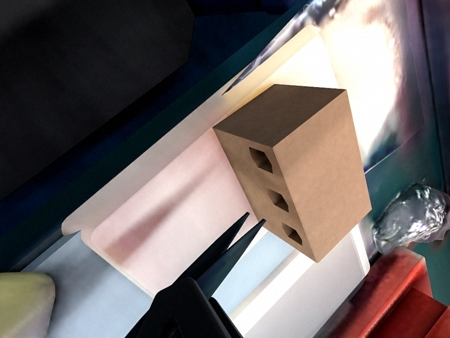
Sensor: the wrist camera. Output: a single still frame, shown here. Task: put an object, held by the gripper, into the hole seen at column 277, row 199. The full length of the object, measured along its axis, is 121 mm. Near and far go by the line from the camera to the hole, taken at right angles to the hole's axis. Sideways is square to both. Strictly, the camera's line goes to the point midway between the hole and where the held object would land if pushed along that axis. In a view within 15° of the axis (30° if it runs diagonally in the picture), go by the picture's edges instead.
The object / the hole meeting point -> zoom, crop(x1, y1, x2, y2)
crop(170, 138, 370, 338)
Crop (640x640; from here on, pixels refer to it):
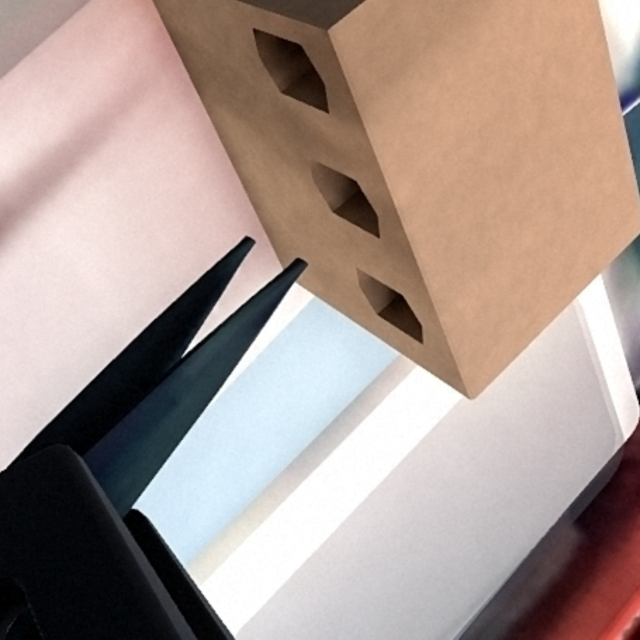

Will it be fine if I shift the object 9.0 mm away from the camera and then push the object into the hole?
No. Tilt the object's tail end 8° up in the image, pivoting on its leading end. Then make that move, and push it straight in.

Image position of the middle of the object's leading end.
(276, 248)

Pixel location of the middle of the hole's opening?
(344, 197)

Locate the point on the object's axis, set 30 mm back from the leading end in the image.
(114, 437)

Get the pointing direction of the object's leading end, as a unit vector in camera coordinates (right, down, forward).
[0.66, -0.68, 0.32]

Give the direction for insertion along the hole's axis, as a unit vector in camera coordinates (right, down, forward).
[0.76, -0.58, 0.30]

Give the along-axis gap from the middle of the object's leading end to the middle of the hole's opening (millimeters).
14.8 mm

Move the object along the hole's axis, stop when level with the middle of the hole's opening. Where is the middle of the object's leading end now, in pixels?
(359, 177)
